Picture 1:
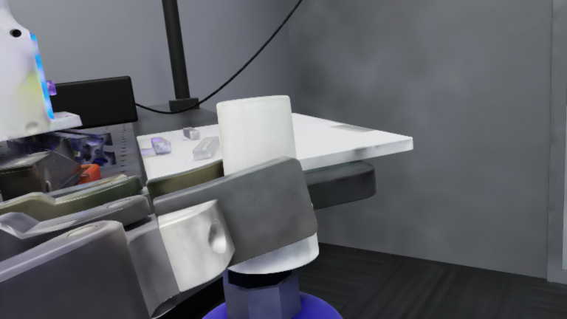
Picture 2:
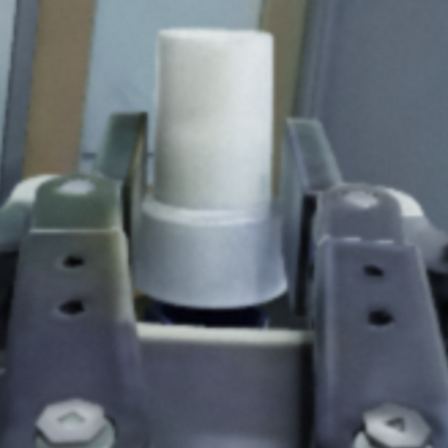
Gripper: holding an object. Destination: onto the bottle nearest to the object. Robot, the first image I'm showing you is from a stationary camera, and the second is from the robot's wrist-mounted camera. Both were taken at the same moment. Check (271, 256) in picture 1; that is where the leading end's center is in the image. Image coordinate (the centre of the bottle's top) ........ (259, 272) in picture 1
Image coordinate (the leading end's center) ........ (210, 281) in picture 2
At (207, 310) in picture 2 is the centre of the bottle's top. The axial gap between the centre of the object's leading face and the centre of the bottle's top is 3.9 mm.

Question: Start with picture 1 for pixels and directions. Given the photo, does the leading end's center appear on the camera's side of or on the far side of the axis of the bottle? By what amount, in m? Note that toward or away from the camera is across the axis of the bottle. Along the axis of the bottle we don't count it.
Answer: 0.0010 m to the far side
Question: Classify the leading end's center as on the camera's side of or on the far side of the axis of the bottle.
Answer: Far side
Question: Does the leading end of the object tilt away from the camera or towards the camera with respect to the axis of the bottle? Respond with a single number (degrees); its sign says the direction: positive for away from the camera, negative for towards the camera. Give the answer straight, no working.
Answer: -6
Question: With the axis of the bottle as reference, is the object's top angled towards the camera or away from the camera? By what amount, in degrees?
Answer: 6 degrees away
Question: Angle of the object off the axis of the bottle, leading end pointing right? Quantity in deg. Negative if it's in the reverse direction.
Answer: 0
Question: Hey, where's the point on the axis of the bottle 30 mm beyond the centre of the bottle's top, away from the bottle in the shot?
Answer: (248, 174)
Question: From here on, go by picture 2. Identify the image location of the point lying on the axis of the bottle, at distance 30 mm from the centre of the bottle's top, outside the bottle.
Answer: (228, 150)
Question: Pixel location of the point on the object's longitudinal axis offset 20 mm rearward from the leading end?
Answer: (212, 176)
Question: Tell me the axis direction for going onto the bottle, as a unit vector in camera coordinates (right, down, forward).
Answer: [-0.12, 0.99, 0.09]
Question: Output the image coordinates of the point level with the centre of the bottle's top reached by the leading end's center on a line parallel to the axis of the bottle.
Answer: (208, 301)
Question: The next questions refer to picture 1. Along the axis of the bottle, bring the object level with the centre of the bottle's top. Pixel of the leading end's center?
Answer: (272, 269)
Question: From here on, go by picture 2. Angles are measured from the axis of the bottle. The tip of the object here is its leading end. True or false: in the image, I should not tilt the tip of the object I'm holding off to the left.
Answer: False
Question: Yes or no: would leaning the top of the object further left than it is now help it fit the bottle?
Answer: no
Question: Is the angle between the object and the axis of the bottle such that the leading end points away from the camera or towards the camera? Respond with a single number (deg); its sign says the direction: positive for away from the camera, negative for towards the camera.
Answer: -1
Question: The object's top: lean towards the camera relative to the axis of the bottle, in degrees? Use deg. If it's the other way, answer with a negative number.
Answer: -1
